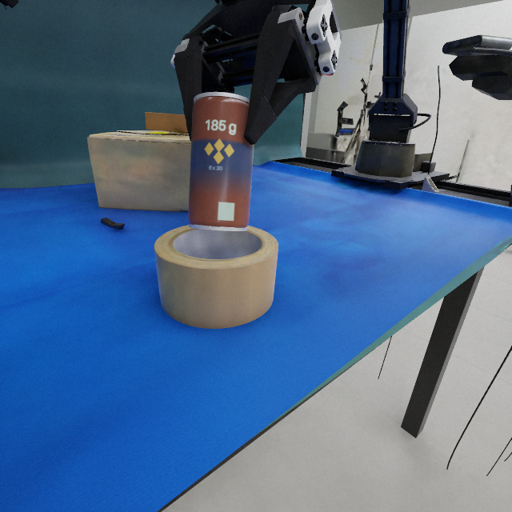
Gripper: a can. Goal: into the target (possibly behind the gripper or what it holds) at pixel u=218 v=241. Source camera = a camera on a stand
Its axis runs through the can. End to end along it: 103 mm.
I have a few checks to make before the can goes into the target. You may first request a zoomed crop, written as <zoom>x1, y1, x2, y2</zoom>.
<zoom>140, 70, 370, 300</zoom>
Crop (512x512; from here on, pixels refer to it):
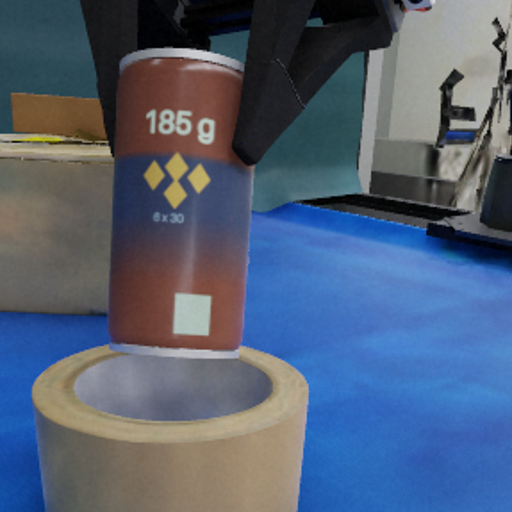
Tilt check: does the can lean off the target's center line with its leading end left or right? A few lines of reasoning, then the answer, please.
Leading end at (174, 352)
50 mm back along its center line: (181, 221)
If it were straight, that would be at (173, 221)
The difference has a component of 8.1 px right
At about 2.72 px/mm, that's 8.1 / 2.72 = 3.0 mm
Its tail end leans asin(3.0 / 50) = 3° that way, so its leading end points left
Final answer: Left
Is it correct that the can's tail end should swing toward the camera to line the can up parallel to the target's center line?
Yes
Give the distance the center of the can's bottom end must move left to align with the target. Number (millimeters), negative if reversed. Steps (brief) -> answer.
Leading end at (174, 352), target at (174, 382)
Gap along the axis ≈ 11.9 mm
Pushed straight in, it lands at (174, 381)
Its miss has a component of 0.1 px right
Scale that way ≈ 2.55 px/mm
Offset = 0.1 / 2.55 = 0.0 mm
Final answer: 0.0
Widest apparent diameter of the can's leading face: 130 px
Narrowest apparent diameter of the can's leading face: 8 px
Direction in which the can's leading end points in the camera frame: [-0.07, 0.99, 0.14]
